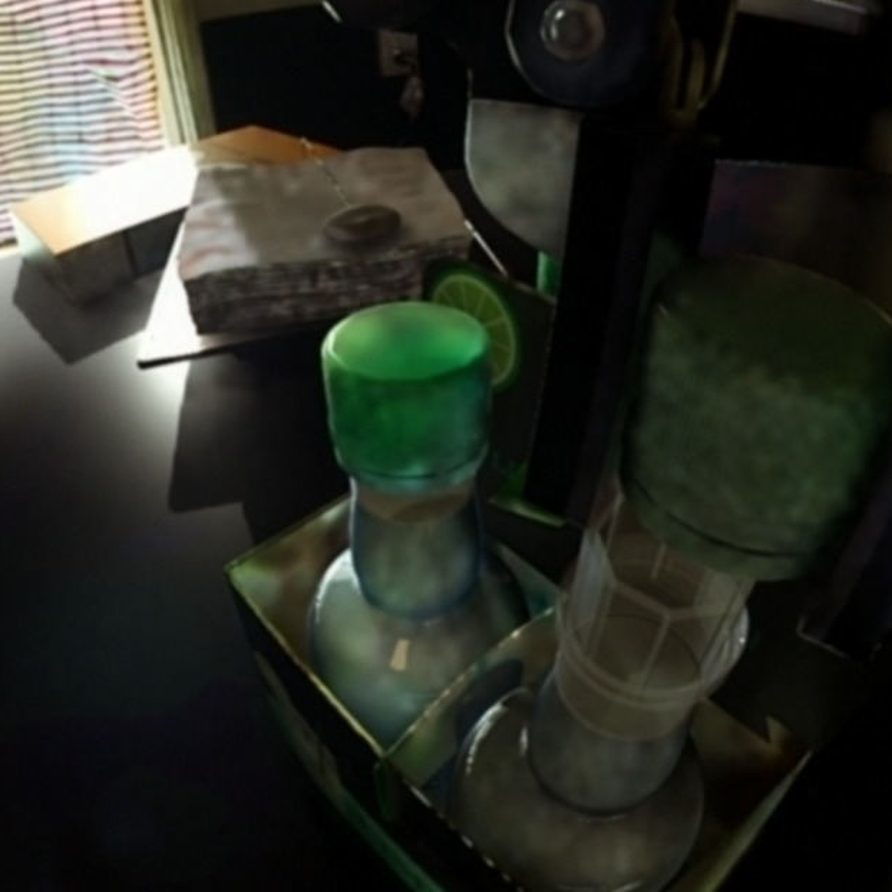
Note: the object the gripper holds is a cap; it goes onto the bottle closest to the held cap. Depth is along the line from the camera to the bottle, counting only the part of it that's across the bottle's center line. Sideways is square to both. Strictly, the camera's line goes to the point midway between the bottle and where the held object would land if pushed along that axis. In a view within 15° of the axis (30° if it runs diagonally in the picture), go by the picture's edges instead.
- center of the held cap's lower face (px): [735, 486]
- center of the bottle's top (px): [676, 546]
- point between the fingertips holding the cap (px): [715, 533]
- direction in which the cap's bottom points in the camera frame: [0.08, 0.72, 0.69]
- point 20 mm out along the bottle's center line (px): [721, 395]
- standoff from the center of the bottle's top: 9 mm
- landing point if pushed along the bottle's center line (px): [711, 550]
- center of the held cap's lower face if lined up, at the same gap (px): [696, 482]
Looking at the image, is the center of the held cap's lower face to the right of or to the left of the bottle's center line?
right
